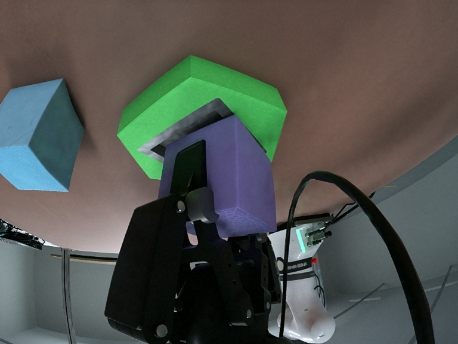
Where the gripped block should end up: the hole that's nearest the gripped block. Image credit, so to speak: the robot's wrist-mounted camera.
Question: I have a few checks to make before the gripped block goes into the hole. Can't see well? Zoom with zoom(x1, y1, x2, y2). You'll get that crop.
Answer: zoom(60, 30, 310, 280)
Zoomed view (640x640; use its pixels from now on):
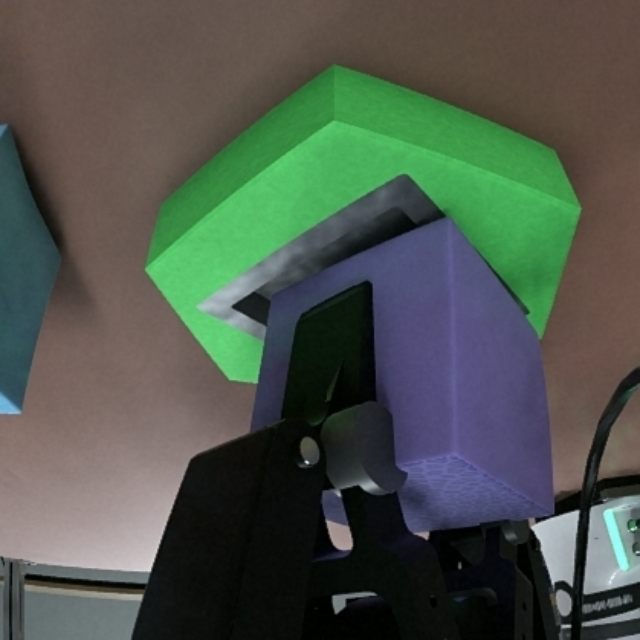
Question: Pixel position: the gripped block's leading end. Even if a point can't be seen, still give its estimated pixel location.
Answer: (411, 313)
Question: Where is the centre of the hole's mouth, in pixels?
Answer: (371, 308)
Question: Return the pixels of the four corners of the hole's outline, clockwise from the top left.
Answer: (229, 306), (397, 204), (502, 311), (356, 374)
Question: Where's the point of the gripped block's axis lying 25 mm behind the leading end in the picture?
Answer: (409, 386)
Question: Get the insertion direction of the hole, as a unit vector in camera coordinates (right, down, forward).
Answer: [-0.14, -0.88, 0.46]
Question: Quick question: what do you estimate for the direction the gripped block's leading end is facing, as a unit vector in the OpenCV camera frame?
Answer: [0.00, -0.87, 0.50]
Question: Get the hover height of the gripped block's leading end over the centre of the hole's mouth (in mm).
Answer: 6.1
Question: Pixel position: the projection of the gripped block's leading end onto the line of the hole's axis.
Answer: (373, 324)
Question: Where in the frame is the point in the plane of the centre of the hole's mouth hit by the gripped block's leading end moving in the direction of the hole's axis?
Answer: (408, 296)
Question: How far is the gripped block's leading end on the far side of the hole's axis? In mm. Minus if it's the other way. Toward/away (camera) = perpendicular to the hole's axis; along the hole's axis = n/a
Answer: -3.7
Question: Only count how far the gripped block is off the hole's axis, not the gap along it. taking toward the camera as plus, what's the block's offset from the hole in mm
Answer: +3.7 mm
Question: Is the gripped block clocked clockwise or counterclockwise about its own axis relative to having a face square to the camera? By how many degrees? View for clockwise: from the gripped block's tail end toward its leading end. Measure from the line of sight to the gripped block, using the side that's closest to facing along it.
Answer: 33.2° counterclockwise
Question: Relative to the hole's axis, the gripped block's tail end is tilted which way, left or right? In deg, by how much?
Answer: 7.8° left
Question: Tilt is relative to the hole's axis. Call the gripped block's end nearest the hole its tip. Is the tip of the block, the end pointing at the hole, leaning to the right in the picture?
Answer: Yes
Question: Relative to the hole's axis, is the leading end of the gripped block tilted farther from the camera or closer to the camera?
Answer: farther
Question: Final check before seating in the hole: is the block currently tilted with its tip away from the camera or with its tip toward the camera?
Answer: It is tilted with its tip 1.9° away from the camera.
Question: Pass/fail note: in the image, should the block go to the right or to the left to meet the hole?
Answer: To the left
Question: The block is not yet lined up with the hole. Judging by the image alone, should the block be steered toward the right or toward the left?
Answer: Toward the left
